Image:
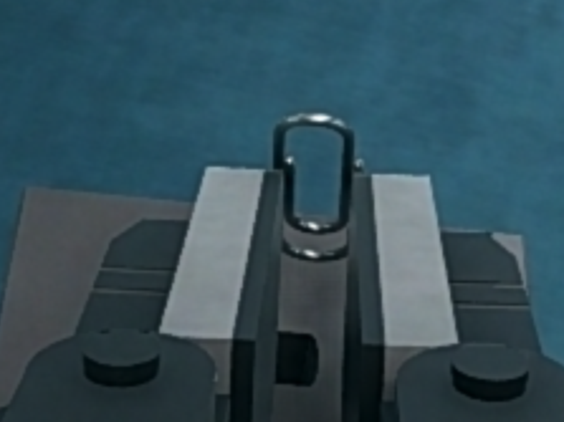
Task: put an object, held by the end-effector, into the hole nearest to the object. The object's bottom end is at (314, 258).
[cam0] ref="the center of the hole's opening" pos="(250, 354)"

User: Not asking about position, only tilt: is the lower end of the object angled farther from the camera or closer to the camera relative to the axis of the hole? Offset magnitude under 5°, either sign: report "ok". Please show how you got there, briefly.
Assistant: Lower end at (314, 258)
20 mm back along its center line: (317, 163)
If it were straight, that would be at (345, 112)
The difference has a component of 47.5 px closer to the camera
At about 8.19 px/mm, that's 47.5 / 8.19 = 5.8 mm
Its top leans asin(5.8 / 20) = 17° that way, so its lower end points farther from the camera
So: Farther

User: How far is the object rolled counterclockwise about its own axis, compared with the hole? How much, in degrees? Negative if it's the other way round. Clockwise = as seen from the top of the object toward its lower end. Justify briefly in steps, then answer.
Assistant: Across its lower end, its midline runs from (283, 255) to (346, 260)
Matched to the hole, that would run from (282, 257) to (346, 259)
So it's rolled about 3° clockwise
So: -3

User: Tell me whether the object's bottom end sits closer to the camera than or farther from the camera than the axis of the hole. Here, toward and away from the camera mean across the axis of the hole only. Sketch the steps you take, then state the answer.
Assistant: Lower end at (314, 258), hole at (250, 354)
Gap along the axis ≈ 3.3 mm
Pushed straight in, it lands at (310, 280)
Its miss has a component of 84.1 px farther from the camera
Scale that way ≈ 8.52 px/mm
Offset = 84.1 / 8.52 = 9.9 mm
So: Farther

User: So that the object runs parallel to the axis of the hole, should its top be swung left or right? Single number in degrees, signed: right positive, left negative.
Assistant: 5

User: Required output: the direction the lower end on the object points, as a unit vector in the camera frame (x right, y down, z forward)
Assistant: [-0.04, 0.61, 0.79]

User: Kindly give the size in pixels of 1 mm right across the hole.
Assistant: 10.7
